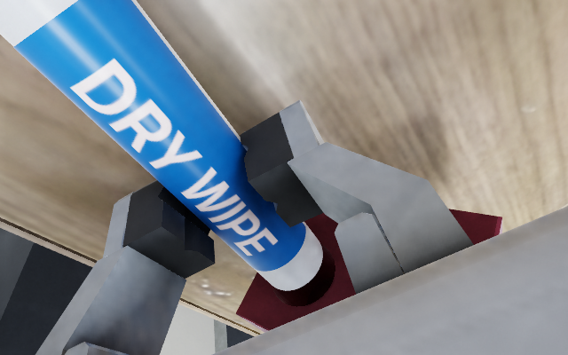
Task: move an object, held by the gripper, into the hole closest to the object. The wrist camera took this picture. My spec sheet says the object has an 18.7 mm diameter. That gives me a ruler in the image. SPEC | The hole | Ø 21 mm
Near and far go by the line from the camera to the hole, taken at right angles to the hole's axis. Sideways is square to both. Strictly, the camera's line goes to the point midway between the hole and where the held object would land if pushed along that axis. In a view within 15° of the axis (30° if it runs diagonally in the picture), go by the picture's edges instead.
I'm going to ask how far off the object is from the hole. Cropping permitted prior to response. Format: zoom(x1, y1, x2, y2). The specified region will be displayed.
zoom(70, 50, 340, 320)
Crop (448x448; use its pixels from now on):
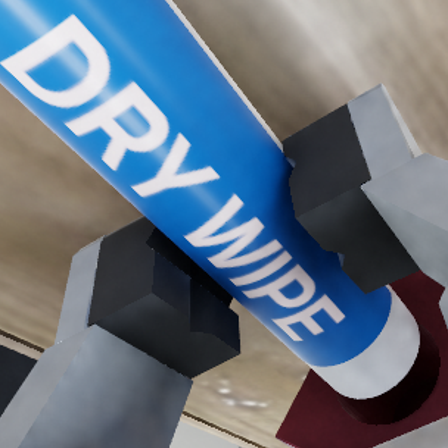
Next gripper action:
Tilt the object's back end 4° toward the camera, pivoting on its leading end. Then guide it straight in.
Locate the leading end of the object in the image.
(372,349)
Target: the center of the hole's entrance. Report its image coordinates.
(385,367)
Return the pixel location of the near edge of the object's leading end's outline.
(402,382)
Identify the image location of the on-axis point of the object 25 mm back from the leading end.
(297,267)
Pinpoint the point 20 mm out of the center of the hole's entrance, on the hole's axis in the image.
(335,315)
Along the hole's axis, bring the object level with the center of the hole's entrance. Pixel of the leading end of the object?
(386,365)
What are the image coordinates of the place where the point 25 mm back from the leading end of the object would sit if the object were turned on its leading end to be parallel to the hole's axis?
(302,274)
